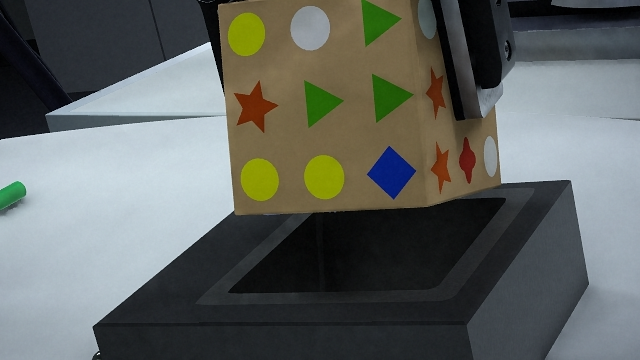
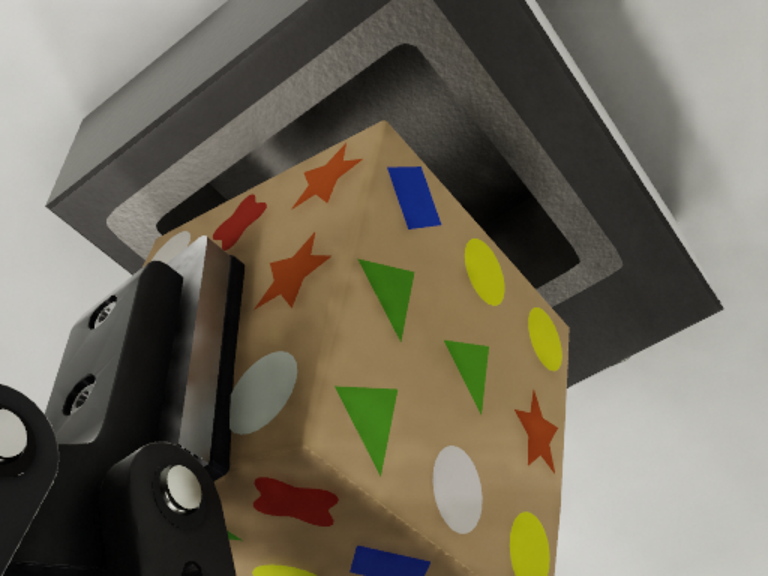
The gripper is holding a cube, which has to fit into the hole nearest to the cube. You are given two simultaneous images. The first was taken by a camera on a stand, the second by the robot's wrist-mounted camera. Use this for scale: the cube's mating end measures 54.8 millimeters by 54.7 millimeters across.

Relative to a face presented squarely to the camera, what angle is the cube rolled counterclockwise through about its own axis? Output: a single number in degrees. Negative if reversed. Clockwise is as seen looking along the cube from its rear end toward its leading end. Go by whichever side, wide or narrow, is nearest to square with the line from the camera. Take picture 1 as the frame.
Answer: -25
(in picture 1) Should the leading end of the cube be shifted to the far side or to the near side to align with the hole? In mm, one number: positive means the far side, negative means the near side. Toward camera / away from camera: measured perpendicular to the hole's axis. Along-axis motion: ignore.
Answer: -0.7
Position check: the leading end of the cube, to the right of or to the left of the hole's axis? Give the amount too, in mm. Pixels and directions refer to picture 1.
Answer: 2.8 mm right
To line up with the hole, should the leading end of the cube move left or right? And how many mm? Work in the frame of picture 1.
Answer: 2.8 mm left
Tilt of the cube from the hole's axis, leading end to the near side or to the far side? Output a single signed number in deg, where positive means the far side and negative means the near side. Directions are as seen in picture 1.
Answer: -15
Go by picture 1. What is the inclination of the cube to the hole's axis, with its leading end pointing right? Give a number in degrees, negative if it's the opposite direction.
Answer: -7
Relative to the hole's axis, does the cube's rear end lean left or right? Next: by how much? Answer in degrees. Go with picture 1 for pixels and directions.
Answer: 7 degrees right
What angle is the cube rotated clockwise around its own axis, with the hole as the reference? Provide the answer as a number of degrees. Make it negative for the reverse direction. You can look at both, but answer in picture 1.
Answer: -1
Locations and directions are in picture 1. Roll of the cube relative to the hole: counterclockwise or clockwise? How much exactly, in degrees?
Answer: 1 degree counterclockwise
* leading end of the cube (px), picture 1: (373, 203)
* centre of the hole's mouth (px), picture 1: (371, 243)
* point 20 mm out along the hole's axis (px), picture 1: (355, 173)
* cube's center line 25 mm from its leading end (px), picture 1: (364, 108)
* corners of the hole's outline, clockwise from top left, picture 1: (224, 293), (320, 206), (510, 196), (434, 290)
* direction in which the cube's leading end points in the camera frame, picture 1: [0.10, 0.99, 0.05]
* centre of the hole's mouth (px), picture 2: (374, 244)
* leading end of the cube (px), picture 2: (361, 278)
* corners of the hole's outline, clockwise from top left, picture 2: (148, 225), (411, 35), (584, 262), (347, 394)
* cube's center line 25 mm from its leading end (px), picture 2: (333, 397)
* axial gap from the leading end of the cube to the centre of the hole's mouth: 10.7 mm
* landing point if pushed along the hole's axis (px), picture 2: (359, 242)
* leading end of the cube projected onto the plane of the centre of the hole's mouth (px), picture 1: (381, 240)
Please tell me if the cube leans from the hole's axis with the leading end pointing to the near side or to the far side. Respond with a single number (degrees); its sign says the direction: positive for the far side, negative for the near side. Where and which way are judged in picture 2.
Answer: -10
